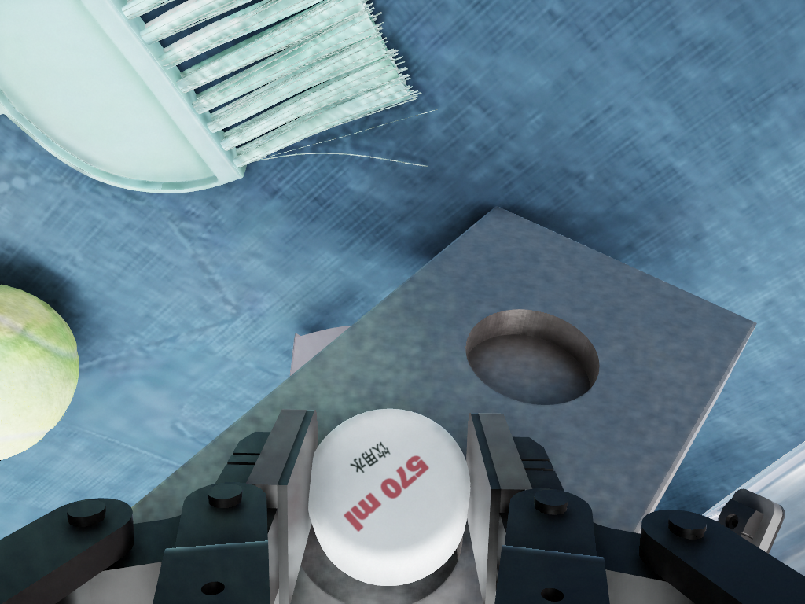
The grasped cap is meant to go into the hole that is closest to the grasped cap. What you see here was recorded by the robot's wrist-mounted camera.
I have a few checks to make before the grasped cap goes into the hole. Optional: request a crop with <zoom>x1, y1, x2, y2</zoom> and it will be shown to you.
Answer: <zoom>210, 254, 560, 604</zoom>
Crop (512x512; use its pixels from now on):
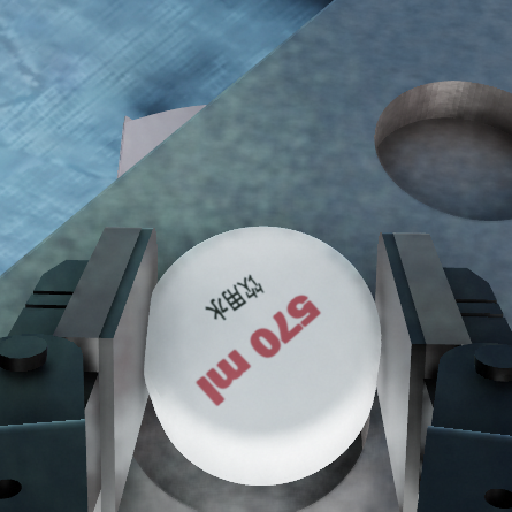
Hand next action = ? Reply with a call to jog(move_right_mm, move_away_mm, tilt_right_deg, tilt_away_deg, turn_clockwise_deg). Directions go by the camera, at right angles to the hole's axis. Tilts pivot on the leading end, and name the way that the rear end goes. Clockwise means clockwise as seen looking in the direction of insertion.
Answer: jog(-2.2, -1.0, 5, 13, 0)
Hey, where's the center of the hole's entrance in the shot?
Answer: [246, 401]
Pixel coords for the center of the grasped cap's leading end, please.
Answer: [264, 375]
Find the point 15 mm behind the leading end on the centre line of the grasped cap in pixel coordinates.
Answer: [259, 336]
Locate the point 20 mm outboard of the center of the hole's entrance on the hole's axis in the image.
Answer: [253, 321]
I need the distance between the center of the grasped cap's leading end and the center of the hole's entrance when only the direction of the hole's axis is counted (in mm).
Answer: 5.7 mm
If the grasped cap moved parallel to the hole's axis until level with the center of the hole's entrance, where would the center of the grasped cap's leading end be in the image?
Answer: [261, 397]
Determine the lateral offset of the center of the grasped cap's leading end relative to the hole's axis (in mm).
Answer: 2.4 mm
